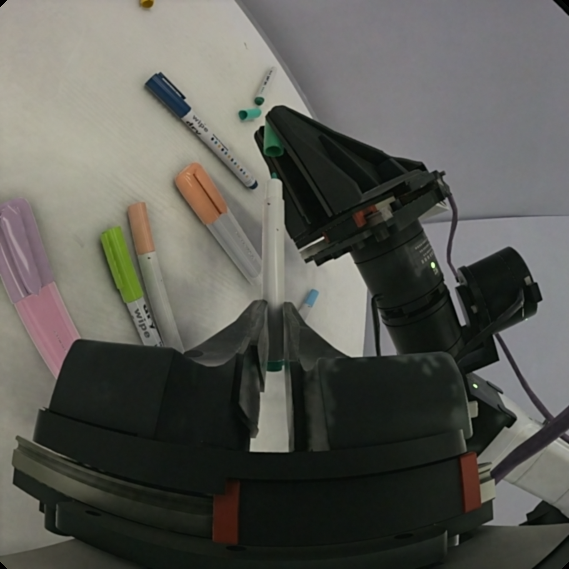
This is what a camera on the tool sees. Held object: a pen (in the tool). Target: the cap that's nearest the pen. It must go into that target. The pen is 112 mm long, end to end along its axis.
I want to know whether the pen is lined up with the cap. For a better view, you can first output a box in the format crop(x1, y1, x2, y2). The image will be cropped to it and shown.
crop(220, 130, 330, 240)
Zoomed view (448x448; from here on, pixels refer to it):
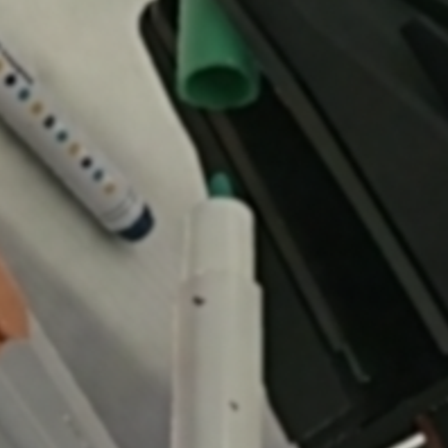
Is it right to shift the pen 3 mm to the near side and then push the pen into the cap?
No. Tilt the pen's back end 5.3° to the near side, pivoting on its leading end. Then make that move, and push it straight in.
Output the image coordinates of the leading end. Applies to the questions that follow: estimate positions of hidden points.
(219, 174)
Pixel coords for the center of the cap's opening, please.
(218, 86)
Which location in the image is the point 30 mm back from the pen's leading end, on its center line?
(217, 365)
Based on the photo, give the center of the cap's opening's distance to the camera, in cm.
17.2 cm
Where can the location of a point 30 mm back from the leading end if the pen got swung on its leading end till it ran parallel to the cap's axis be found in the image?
(218, 357)
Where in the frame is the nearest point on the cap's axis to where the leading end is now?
(217, 162)
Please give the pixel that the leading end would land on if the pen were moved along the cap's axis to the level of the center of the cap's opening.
(220, 99)
